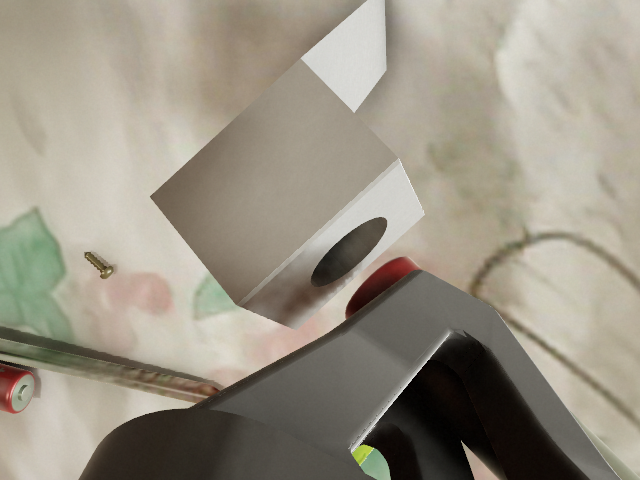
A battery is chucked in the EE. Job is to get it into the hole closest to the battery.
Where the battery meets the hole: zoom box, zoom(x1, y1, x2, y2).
zoom(290, 200, 440, 350)
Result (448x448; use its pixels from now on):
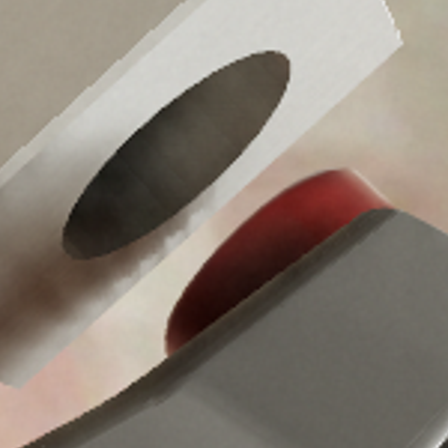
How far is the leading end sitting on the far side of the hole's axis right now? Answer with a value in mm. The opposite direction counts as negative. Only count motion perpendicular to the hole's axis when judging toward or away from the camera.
3.3
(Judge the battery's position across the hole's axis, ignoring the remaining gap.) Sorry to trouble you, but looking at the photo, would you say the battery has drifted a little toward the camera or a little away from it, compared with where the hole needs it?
away
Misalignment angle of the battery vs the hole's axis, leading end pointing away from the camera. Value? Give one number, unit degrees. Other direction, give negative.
1
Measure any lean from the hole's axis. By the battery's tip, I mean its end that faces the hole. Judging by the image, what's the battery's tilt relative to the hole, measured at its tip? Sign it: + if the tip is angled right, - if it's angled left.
-3°
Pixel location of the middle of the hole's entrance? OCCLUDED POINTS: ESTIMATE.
[178, 157]
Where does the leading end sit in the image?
[239, 243]
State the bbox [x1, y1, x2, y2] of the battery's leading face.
[145, 149, 331, 334]
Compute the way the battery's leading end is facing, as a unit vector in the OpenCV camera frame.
[-0.66, -0.66, 0.36]
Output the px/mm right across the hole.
19.1
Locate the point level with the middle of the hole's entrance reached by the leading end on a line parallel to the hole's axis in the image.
[182, 178]
